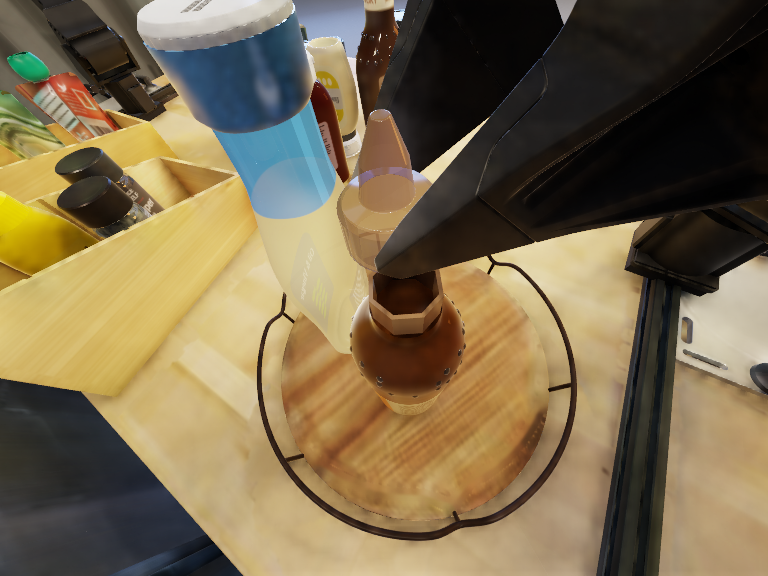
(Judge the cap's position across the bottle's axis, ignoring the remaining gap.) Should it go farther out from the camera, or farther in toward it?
Farther in toward the camera, 17 mm.
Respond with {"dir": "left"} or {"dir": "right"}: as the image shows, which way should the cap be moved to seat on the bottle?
{"dir": "right"}
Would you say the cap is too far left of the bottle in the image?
Yes
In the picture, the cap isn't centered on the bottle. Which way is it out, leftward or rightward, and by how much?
Leftward, 4 mm
